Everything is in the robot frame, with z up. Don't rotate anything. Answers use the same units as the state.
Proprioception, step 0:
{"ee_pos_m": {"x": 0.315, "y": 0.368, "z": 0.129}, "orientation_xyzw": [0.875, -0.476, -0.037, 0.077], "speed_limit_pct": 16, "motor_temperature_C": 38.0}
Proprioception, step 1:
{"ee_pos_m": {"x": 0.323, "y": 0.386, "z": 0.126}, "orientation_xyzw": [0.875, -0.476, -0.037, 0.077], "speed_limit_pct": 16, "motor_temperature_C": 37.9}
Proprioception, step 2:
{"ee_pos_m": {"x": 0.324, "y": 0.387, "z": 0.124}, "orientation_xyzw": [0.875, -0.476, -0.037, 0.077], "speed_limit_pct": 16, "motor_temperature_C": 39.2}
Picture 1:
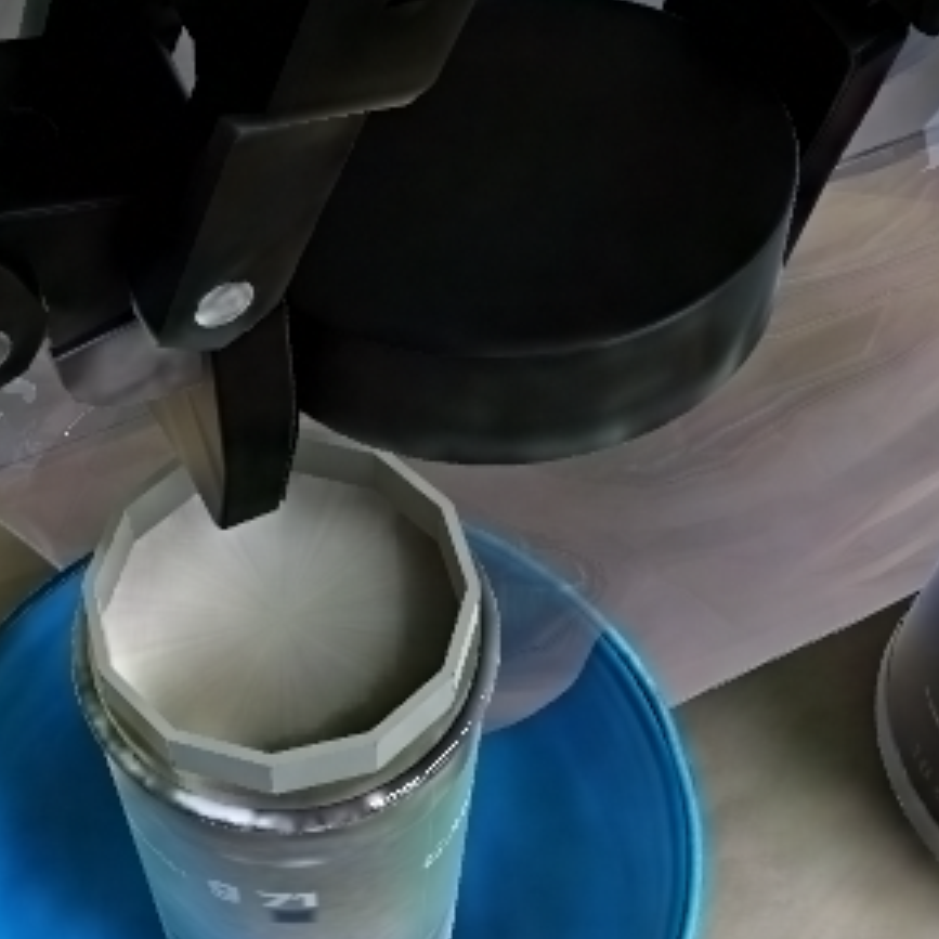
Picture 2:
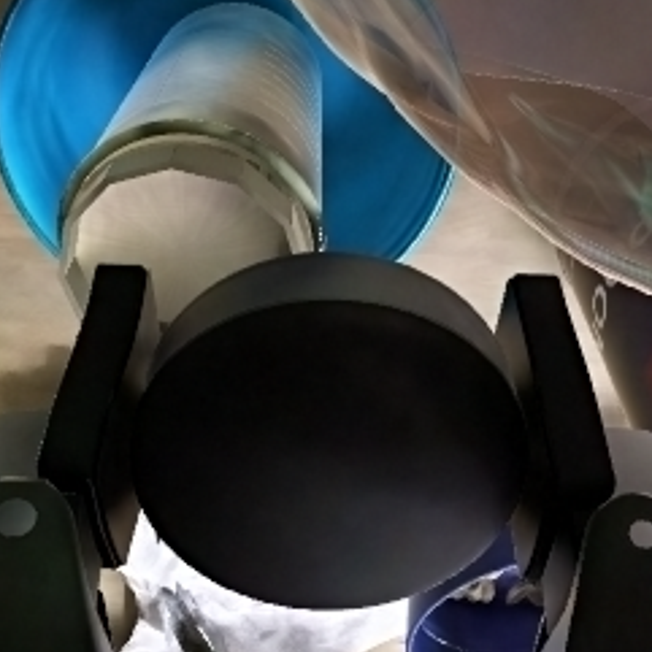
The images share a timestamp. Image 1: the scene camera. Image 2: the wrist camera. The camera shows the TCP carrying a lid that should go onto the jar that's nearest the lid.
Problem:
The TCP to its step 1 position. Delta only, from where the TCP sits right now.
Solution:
{"x": -0.001, "y": -0.001, "z": 0.002}
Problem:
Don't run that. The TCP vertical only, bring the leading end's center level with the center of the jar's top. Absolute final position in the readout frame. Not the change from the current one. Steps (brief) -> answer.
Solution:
Now at {"x": 0.324, "y": 0.387, "z": 0.124}
Move by {"x": 0.000, "y": 0.000, "z": -0.036}
x: 0.324 + 0.000 = 0.324
y: 0.387 + 0.000 = 0.387
z: 0.124 - 0.036 = 0.088
Answer: {"x": 0.324, "y": 0.387, "z": 0.088}
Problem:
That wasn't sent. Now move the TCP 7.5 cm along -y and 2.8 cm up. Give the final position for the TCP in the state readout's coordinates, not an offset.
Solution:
{"x": 0.324, "y": 0.312, "z": 0.152}
